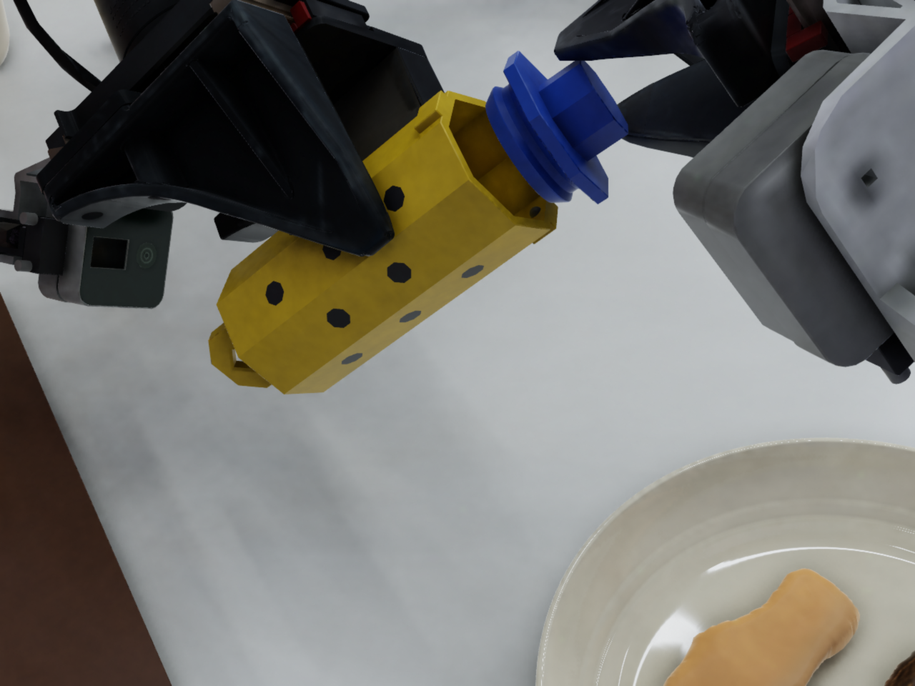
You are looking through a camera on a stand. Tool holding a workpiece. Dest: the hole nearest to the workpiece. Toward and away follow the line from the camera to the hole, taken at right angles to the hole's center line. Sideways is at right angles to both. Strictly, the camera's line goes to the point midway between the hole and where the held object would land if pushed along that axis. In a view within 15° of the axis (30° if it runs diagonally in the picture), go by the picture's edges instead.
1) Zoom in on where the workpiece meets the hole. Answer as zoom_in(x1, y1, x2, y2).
zoom_in(390, 50, 630, 290)
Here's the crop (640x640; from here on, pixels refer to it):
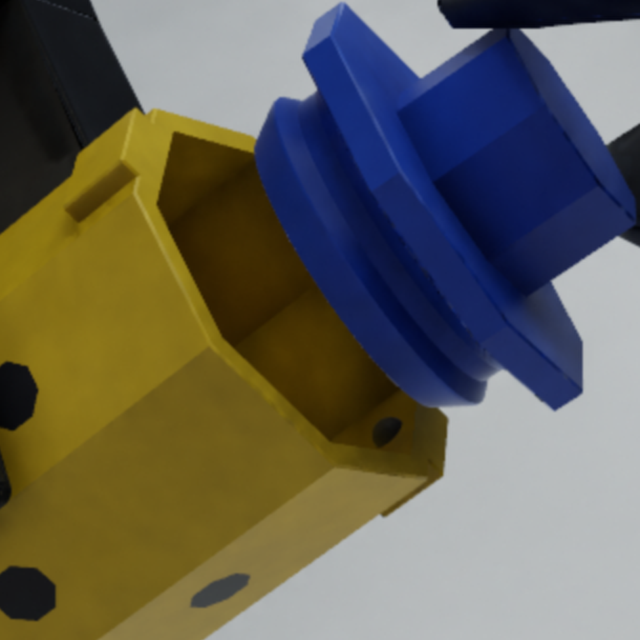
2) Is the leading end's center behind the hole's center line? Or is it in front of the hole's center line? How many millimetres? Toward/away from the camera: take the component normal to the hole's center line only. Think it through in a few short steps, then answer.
Leading end at [347, 273], hole at [293, 293]
Gap along the axis ≈ 6.1 mm
Pushed straight in, it lands at [305, 305]
Its miss has a component of 2.6 px away from the viewer
Scale that way ≈ 3.62 px/mm
Offset = 2.6 / 3.62 = 0.7 mm
=> behind, 0.7 mm
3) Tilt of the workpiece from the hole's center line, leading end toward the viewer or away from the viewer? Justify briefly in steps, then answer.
If it were straight, the workpiece would be seen about 68° from end-on
It's seen about 79° from end-on
Its tail end leans 79 - 68 = 11° away from the viewer, so its leading end points toward the viewer
=> toward
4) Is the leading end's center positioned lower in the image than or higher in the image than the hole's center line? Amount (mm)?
lower, 1.9 mm
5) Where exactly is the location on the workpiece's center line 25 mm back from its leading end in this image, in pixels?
[541, 141]
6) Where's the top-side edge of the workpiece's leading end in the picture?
[253, 133]
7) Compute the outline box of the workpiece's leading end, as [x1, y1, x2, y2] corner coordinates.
[248, 133, 443, 414]
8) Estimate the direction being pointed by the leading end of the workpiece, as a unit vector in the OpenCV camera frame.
[-0.80, 0.51, 0.31]
